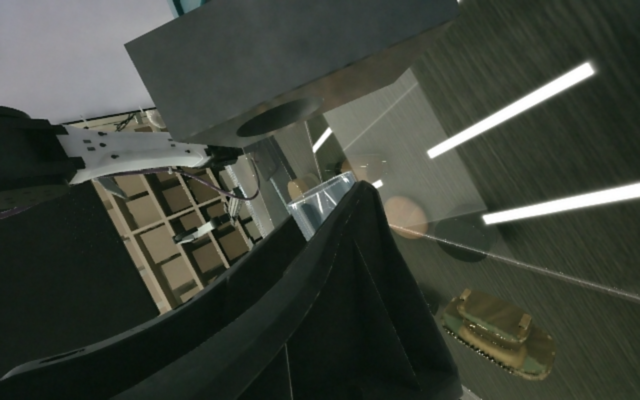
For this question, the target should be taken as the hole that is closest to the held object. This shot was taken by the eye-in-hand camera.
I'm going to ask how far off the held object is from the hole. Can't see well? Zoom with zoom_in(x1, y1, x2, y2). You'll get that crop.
zoom_in(230, 30, 420, 220)
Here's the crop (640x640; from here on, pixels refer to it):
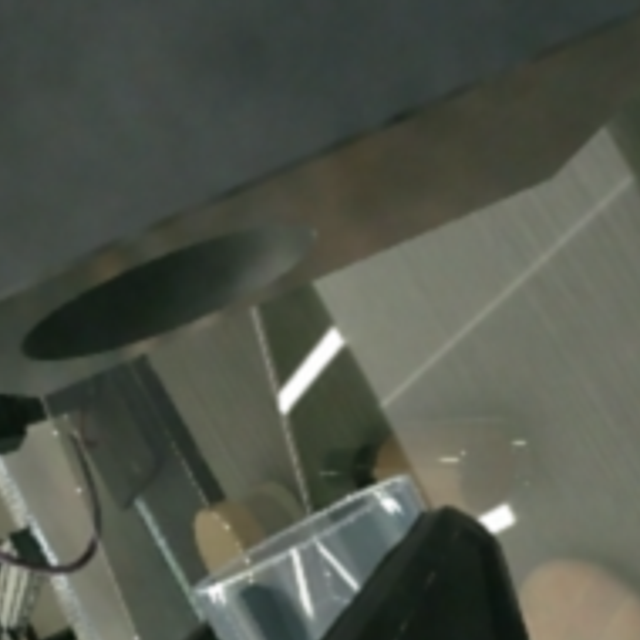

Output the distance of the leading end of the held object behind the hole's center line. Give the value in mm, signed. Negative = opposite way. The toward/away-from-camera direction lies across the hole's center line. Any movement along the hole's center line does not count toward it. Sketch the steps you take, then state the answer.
Leading end at (299, 531), hole at (172, 299)
Gap along the axis ≈ 36.8 mm
Pushed straight in, it lands at (206, 302)
Its miss has a component of 15.5 px away from the viewer
Scale that way ≈ 1.51 px/mm
Offset = 15.5 / 1.51 = 10.3 mm
Answer: 10.3

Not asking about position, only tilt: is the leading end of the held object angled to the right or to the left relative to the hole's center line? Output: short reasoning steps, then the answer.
Leading end at (299, 531)
10 mm back along its center line: (328, 586)
If it were straight, that would be at (322, 589)
The difference has a component of 6.7 px to the right
At about 6.27 px/mm, that's 6.7 / 6.27 = 1.1 mm
Its rear end leans asin(1.1 / 10) = 6° that way, so its leading end points to the left
Answer: left

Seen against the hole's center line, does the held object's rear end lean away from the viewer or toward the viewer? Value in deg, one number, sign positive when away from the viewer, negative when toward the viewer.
-3
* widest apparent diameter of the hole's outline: 316 px
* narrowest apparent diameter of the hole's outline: 72 px
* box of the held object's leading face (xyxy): [191, 473, 409, 592]
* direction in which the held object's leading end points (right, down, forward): [-0.47, -0.87, -0.13]
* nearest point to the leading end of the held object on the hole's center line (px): (276, 550)
